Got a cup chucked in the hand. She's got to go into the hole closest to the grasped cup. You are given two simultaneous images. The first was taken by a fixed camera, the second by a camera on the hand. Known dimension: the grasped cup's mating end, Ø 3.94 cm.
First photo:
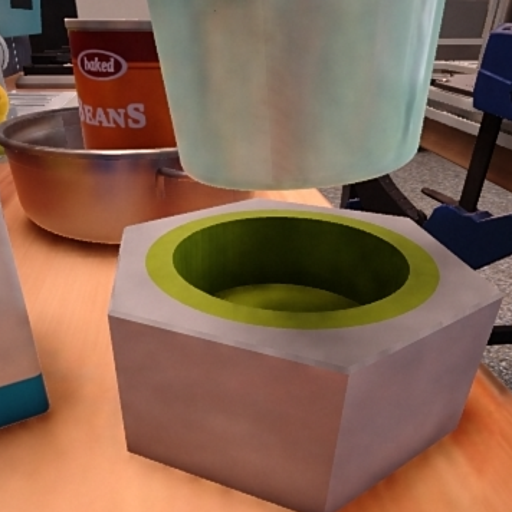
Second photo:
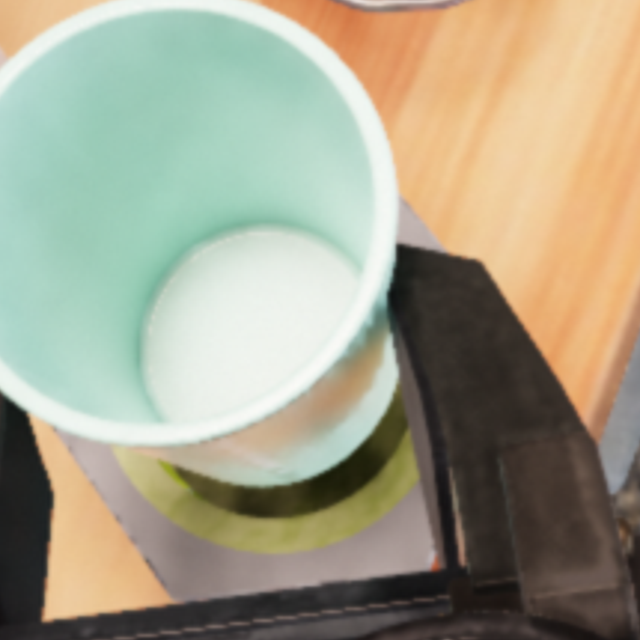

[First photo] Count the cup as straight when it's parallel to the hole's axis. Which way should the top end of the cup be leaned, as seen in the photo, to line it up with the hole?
Right
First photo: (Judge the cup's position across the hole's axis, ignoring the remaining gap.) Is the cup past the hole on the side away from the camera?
Yes
